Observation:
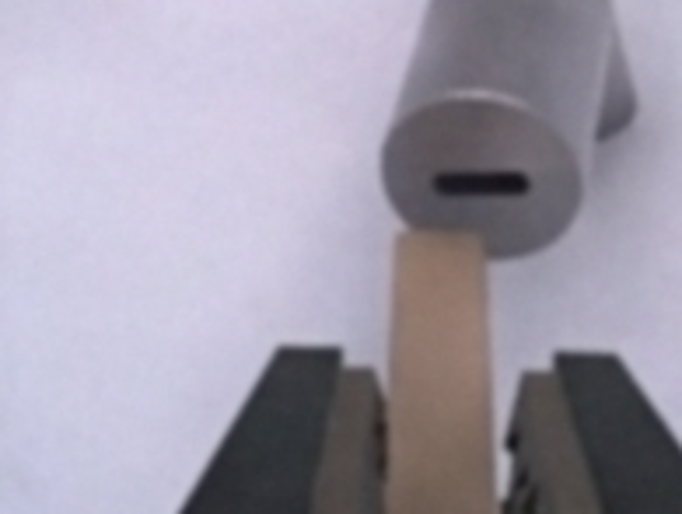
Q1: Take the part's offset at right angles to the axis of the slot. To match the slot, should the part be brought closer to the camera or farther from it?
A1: Closer
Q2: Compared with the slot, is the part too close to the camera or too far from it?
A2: Too far
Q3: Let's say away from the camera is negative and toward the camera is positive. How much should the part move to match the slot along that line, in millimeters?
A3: +3.9 mm
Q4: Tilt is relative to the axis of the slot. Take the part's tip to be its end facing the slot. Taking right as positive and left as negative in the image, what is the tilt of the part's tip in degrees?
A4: -8°
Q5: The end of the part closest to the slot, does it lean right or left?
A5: It leans left.
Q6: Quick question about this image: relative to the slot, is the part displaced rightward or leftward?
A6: It's displaced leftward.
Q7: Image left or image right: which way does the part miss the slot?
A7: Image left
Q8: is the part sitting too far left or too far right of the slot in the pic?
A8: too far left
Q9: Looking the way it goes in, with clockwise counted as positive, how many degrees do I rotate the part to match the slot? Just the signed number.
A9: -12
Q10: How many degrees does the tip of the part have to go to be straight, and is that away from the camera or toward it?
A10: 11°, toward the camera
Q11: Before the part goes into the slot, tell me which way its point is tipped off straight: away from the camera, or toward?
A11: Away
